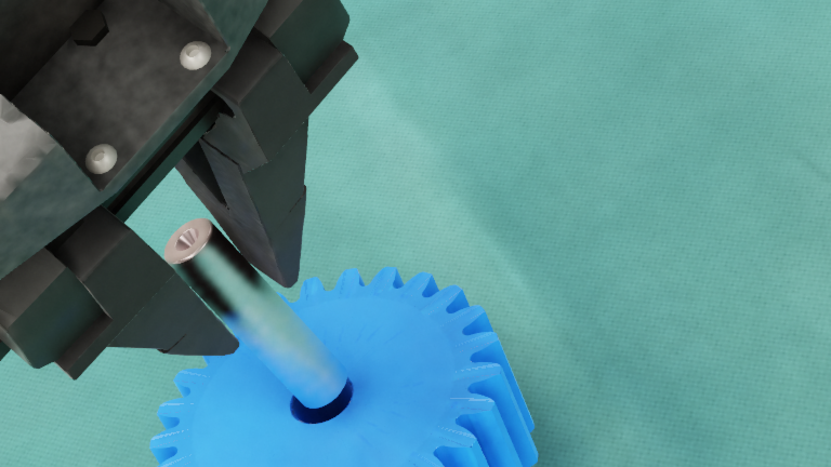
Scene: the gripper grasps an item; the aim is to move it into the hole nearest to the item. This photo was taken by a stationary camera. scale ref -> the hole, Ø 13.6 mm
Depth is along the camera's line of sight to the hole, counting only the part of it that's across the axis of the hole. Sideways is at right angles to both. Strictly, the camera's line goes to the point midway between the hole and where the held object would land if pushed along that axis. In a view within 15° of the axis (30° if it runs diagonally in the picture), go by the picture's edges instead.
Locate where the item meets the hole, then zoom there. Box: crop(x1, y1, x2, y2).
crop(230, 197, 500, 467)
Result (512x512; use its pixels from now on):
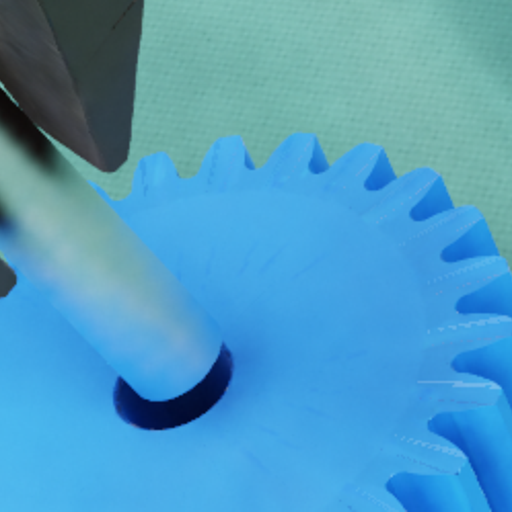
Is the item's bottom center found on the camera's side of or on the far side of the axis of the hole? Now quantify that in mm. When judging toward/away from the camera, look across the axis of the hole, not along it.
Camera's side, 2.7 mm
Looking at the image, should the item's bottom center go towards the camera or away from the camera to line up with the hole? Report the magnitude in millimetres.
Away, 2.7 mm
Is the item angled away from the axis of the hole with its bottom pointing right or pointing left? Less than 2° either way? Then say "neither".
Right
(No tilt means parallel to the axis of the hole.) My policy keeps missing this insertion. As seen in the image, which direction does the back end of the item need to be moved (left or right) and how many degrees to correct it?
Right, 13 degrees
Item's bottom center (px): [179, 360]
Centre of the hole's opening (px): [173, 381]
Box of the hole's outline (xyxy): [117, 337, 229, 426]
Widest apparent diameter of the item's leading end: 106 px
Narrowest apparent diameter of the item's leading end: 63 px
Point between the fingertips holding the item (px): [16, 190]
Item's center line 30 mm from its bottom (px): [26, 197]
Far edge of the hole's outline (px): [155, 346]
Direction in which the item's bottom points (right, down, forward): [0.52, 0.63, 0.57]
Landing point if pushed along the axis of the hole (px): [194, 388]
